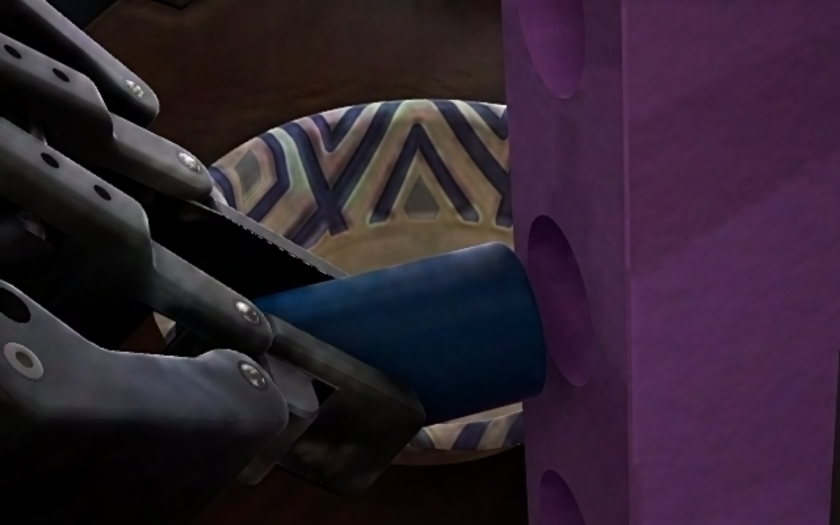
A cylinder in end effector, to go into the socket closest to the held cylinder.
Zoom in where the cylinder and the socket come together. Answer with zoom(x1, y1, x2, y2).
zoom(330, 165, 690, 525)
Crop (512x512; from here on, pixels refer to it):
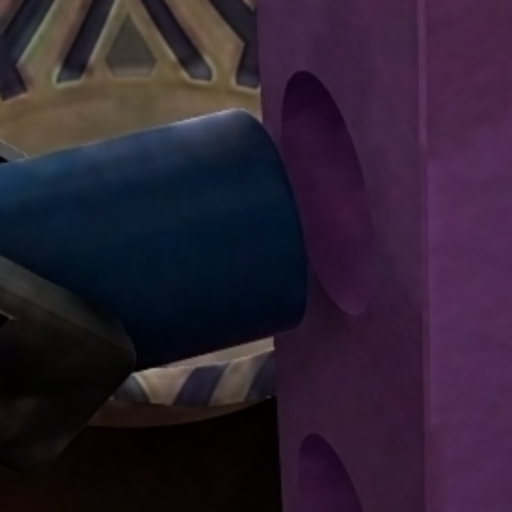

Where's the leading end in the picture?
(269, 218)

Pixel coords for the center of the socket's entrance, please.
(326, 192)

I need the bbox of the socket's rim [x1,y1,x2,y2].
[281, 70, 375, 314]

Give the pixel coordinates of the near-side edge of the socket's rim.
(365, 183)

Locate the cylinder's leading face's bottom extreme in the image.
(296, 330)

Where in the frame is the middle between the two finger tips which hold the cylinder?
(38, 309)

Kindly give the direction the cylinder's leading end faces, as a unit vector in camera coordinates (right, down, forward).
[0.95, -0.22, 0.23]

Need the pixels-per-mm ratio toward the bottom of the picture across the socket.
8.0

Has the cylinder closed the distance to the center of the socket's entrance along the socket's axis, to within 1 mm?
no

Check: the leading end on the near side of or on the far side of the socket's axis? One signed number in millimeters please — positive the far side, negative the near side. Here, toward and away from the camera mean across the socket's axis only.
4
